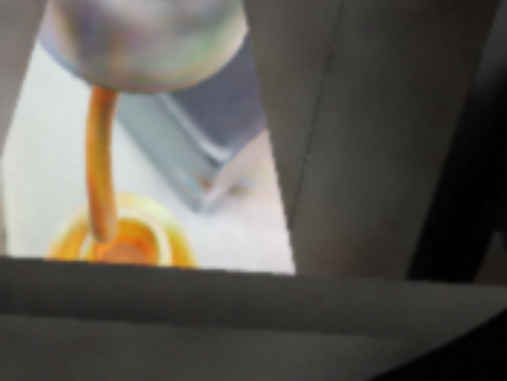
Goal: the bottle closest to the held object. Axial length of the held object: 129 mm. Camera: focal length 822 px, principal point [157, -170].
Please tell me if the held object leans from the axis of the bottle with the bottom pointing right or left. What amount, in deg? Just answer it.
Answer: 1.4° right
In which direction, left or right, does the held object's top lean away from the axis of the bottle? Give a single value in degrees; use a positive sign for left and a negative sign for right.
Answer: 1.4
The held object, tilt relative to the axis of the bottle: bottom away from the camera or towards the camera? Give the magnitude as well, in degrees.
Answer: 6.8° towards
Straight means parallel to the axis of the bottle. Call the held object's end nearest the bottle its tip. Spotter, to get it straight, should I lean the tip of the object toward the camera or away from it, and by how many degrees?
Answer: Away from the camera, 6.8°
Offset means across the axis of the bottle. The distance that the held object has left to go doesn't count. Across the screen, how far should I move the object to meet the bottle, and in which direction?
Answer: 6.5 mm to the right
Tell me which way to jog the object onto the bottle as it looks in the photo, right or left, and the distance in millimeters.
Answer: Right, 6.5 millimeters
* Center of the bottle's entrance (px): [128, 249]
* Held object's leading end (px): [103, 231]
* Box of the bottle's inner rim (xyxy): [97, 218, 158, 283]
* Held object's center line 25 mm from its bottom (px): [109, 179]
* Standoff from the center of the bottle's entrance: 5.0 mm
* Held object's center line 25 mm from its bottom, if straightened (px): [109, 193]
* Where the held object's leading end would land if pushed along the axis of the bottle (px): [102, 238]
